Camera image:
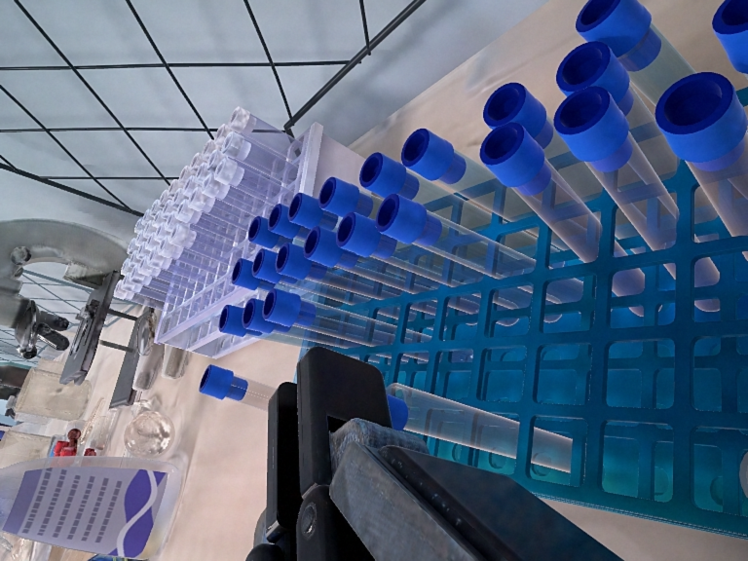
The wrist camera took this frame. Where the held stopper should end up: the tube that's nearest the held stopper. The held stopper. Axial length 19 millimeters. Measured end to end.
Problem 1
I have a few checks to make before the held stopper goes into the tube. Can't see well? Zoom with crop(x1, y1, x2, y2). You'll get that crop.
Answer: crop(360, 350, 500, 490)
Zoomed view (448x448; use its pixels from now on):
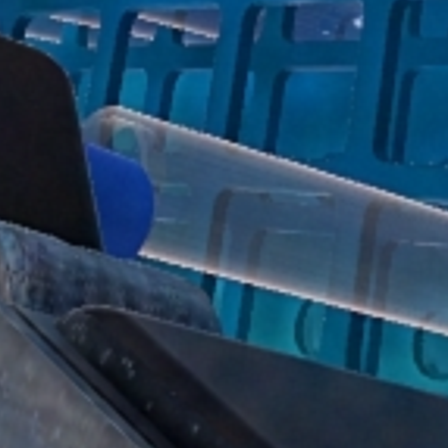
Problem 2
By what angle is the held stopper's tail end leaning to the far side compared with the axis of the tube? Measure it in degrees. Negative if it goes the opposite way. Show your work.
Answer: If it were straight, the held stopper would be seen about 50° from end-on
It's seen about 61° from end-on
Its tail end leans 61 - 50 = 11° to the far side, so its leading end points to the near side
Final answer: +11
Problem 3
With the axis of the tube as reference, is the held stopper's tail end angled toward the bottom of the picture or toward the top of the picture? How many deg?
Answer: up, 4°
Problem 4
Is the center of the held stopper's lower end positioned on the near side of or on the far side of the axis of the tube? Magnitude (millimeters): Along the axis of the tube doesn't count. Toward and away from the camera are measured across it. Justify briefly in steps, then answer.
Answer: Leading end at (123, 221), tube at (102, 173)
Gap along the axis ≈ 1.7 mm
Pushed straight in, it lands at (139, 225)
Its miss has a component of 48.5 px to the near side
Scale that way ≈ 7.55 px/mm
Offset = 48.5 / 7.55 = 6.4 mm
Final answer: near side, 6.4 mm
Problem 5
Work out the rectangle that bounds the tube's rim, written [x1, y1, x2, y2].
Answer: [65, 117, 141, 230]
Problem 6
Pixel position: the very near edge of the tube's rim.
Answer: (138, 182)
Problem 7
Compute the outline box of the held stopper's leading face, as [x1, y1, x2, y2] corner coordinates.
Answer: [90, 163, 158, 281]
